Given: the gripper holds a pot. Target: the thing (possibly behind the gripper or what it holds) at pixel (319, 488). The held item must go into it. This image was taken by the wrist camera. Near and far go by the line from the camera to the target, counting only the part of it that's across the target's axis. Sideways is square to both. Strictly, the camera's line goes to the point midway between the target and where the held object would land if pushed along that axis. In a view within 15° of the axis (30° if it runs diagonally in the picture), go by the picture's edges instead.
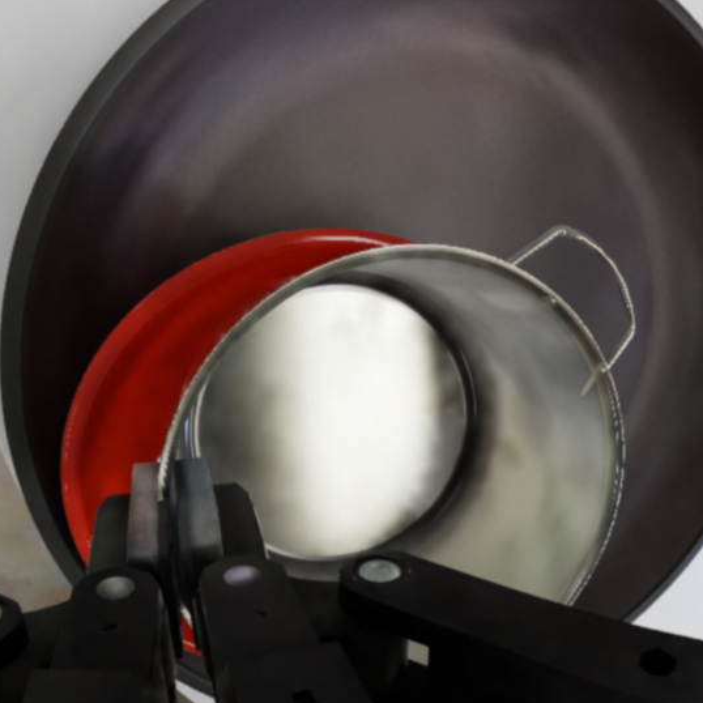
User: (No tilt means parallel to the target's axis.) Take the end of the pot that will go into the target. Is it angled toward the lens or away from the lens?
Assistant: Away from the lens

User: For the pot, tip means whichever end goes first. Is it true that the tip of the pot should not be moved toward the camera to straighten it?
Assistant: No

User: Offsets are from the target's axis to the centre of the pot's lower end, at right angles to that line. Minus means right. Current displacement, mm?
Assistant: -12.1 mm

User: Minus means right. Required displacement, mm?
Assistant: 12.1 mm

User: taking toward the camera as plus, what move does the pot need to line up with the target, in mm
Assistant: -22.3 mm

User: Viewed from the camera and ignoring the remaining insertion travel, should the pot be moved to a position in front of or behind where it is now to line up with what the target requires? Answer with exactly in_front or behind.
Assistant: behind

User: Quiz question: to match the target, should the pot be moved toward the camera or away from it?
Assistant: Away from it

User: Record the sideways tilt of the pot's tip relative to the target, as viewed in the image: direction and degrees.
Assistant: Left, 4°

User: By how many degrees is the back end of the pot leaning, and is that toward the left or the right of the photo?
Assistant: 4°, toward the right.
